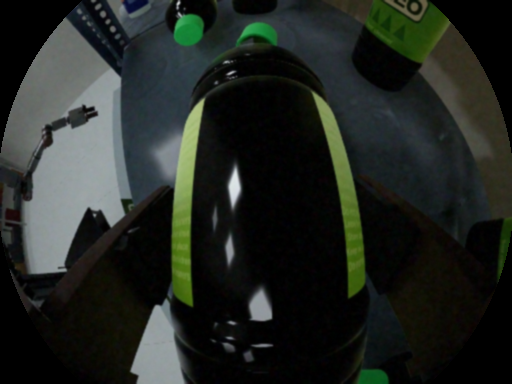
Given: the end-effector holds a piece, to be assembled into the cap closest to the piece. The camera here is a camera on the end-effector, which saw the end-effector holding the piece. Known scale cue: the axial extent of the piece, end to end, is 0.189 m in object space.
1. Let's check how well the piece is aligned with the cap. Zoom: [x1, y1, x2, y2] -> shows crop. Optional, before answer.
[180, 0, 340, 160]
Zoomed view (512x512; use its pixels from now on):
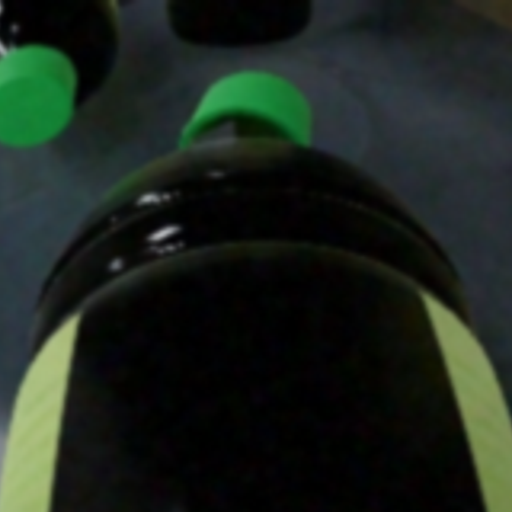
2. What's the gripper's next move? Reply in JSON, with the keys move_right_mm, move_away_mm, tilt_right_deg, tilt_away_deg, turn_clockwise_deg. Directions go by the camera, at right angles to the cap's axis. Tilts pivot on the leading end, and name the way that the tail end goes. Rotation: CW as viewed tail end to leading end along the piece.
{"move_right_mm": 0.6, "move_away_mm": 1.4, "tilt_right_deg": -9, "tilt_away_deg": 7, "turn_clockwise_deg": 0}
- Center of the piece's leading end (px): [237, 166]
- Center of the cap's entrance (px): [242, 159]
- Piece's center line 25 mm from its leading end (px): [242, 222]
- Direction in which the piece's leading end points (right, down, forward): [-0.04, -0.95, 0.30]
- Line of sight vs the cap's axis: 33°
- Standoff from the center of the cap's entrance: 0.006 m
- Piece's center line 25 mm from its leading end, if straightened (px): [218, 230]
